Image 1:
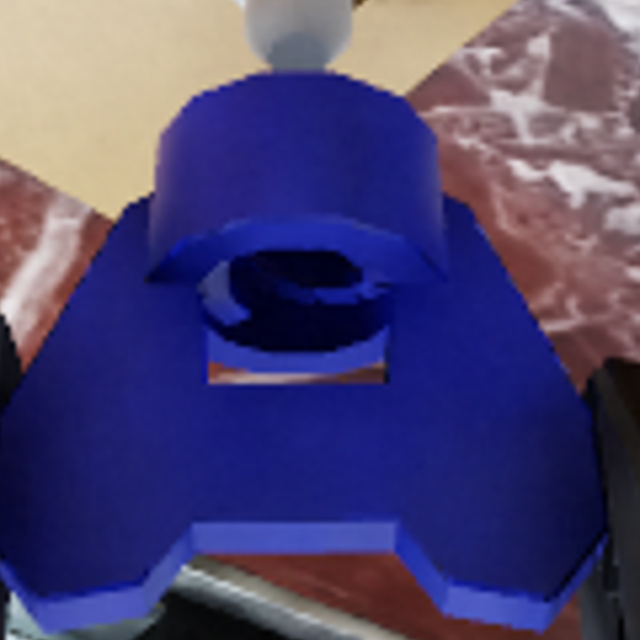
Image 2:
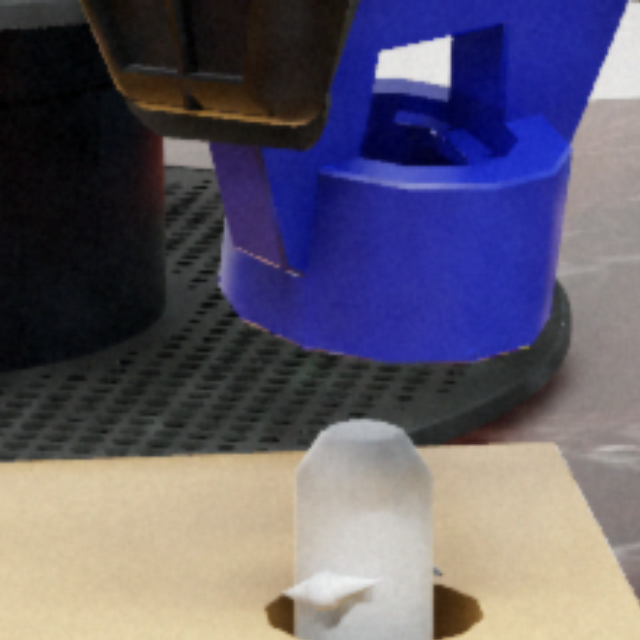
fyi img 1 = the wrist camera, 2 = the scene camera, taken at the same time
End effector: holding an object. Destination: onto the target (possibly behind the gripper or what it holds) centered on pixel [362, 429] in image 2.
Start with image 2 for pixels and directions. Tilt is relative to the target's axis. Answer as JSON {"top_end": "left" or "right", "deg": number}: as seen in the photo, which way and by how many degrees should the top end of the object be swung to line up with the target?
{"top_end": "left", "deg": 6.4}

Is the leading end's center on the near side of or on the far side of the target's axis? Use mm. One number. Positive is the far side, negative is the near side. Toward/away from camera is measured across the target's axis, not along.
-1.2

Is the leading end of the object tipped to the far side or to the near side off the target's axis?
Far side

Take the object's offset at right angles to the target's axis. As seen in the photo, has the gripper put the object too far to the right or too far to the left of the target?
It has put it too far to the right.

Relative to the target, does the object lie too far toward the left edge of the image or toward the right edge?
It lies too far toward the right edge.
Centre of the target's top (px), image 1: [297, 55]
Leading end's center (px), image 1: [297, 152]
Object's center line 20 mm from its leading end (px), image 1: [296, 414]
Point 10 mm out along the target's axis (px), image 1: [296, 149]
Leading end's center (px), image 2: [383, 308]
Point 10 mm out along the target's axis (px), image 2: [362, 282]
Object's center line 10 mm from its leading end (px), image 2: [400, 162]
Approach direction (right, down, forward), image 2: [0.02, 0.94, 0.34]
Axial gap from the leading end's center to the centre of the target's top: 8.6 mm
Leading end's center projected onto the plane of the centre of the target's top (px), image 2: [383, 434]
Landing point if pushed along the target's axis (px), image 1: [298, 72]
